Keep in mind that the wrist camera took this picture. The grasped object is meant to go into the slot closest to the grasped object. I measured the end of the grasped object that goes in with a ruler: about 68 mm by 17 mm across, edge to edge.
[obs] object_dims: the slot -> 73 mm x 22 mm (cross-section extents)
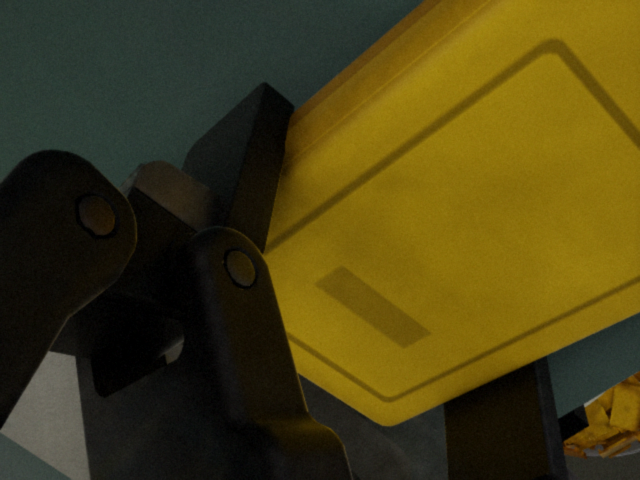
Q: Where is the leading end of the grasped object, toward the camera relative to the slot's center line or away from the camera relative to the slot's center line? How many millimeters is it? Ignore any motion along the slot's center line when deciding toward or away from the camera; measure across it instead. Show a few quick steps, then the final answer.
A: Leading end at (278, 336), slot at (290, 401)
Gap along the axis ≈ 9.8 mm
Pushed straight in, it lands at (250, 361)
Its miss has a component of 6.0 px toward the camera
Scale that way ≈ 2.83 px/mm
Offset = 6.0 / 2.83 = 2.1 mm
So: Toward, 2.1 mm
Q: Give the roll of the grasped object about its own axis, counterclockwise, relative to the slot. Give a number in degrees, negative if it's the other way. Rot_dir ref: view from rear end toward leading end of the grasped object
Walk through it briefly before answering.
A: Across its leading end, its midline runs from (152, 254) to (382, 405)
Matched to the slot, that would run from (163, 232) to (379, 429)
So it's rolled about 12° counterclockwise
So: 12
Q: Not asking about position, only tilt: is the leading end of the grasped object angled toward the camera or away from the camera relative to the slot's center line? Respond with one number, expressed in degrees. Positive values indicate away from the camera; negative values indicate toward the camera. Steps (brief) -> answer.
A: If it were straight, the grasped object would be seen about 55° from end-on
It's seen about 51° from end-on
Its rear end leans 55 - 51 = 4° toward the camera, so its leading end points away from the camera
So: 4
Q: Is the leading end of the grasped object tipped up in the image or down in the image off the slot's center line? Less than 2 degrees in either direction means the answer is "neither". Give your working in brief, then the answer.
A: Leading end at (278, 336)
50 mm back along its center line: (468, 218)
If it were straight, that would be at (451, 183)
The difference has a component of 38.3 px down in the image
At about 5.67 px/mm, that's 38.3 / 5.67 = 6.8 mm
Its rear end leans asin(6.8 / 50) = 8° that way, so its leading end points up in the image
So: Up
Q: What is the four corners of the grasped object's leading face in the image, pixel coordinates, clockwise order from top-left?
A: (160, 229), (382, 379), (381, 431), (142, 280)
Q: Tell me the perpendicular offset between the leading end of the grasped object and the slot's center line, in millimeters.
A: 12.6 mm
